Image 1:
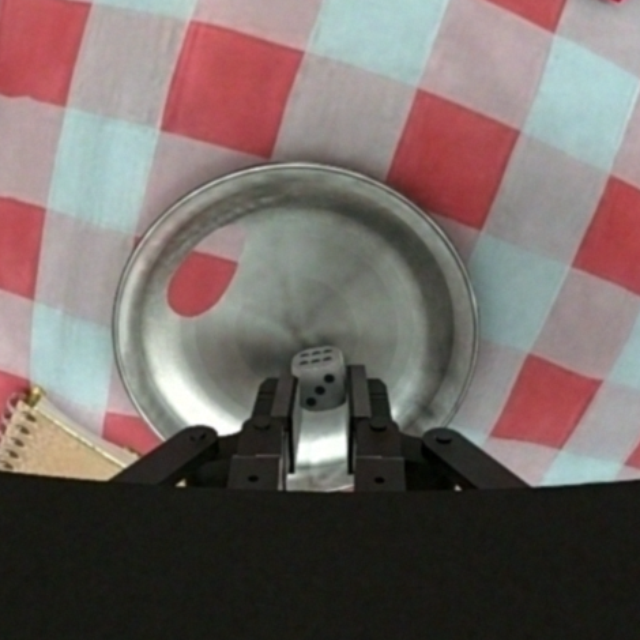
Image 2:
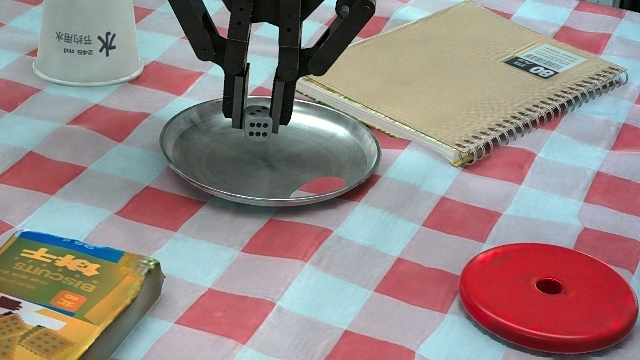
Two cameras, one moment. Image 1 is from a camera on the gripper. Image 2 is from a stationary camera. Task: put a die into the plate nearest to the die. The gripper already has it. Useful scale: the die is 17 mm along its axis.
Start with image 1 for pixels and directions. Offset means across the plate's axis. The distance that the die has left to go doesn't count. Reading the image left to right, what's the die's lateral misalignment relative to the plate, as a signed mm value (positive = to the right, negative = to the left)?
+10.4 mm

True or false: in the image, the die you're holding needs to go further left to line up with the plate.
True

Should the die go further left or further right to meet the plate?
left

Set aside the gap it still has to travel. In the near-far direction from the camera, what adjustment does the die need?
Move it nearer the camera.

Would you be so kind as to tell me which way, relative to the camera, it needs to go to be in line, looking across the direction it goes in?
Toward the camera
